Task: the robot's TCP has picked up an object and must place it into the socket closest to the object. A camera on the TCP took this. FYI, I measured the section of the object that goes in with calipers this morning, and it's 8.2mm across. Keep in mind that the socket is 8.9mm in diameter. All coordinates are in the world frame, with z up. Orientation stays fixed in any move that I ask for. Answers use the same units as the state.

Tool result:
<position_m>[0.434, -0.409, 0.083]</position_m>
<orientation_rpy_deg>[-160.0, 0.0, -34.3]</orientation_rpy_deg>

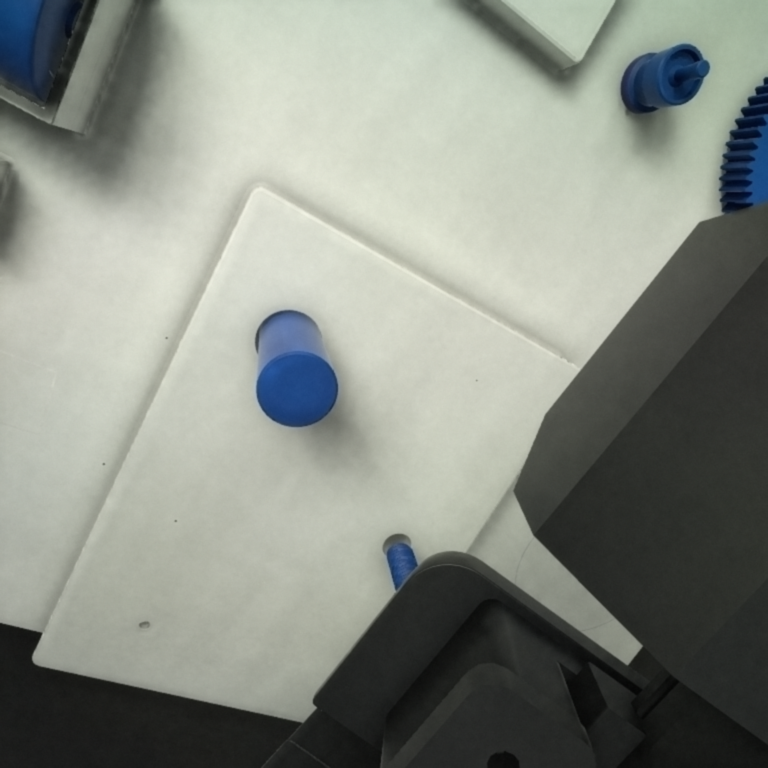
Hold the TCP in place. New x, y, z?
[0.434, -0.409, 0.083]
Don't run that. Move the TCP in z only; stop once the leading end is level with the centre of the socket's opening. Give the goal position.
[0.434, -0.409, 0.080]
